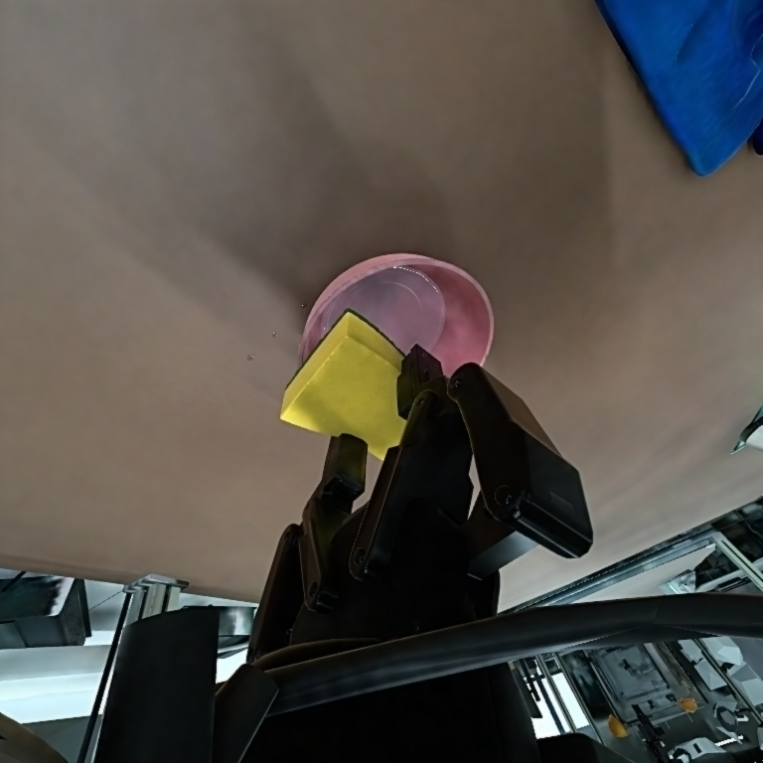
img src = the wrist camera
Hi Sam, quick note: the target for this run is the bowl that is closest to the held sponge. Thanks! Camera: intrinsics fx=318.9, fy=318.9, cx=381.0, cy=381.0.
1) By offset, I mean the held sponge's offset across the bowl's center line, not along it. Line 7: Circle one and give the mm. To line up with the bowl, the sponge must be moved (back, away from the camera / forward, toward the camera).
Forward, toward the camera, 3.3 mm

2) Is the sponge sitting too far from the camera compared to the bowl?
Yes

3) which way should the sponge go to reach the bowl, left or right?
right

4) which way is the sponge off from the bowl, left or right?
left

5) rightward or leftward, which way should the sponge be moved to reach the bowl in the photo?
rightward

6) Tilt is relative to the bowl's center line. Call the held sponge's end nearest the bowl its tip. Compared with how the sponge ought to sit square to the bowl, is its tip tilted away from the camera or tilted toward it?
Away from the camera

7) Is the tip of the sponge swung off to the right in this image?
Yes.

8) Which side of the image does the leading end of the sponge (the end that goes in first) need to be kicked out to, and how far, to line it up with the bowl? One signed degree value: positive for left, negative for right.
8°
